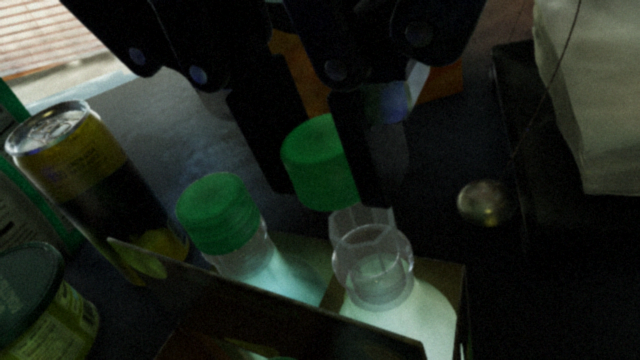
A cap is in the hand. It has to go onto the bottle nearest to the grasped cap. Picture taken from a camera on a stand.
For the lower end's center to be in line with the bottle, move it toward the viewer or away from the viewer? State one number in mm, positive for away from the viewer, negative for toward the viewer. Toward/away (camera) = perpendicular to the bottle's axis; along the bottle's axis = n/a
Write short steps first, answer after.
Lower end at (339, 184), bottle at (360, 220)
Gap along the axis ≈ 5.8 mm
Pushed straight on, it lands at (343, 197)
Its miss has a component of 27.0 px away from the viewer
Scale that way ≈ 2.42 px/mm
Offset = 27.0 / 2.42 = 11.2 mm
So: -11.2

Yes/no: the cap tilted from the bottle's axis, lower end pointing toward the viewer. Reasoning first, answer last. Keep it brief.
If it were straight, the cap would be seen about 48° from end-on
It's seen about 51° from end-on
Its upper end leans 51 - 48 = 3° away from the viewer, so its lower end points toward the viewer
So: Yes

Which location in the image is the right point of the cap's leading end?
(379, 170)

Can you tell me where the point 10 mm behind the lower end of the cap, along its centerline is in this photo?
(329, 158)

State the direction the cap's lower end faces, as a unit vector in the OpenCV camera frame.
[0.31, 0.73, 0.61]

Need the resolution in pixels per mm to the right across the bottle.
3.5

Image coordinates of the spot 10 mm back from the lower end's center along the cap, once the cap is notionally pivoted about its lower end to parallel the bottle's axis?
(331, 159)

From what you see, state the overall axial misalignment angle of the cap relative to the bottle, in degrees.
4

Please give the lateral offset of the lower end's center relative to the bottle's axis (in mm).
11.4
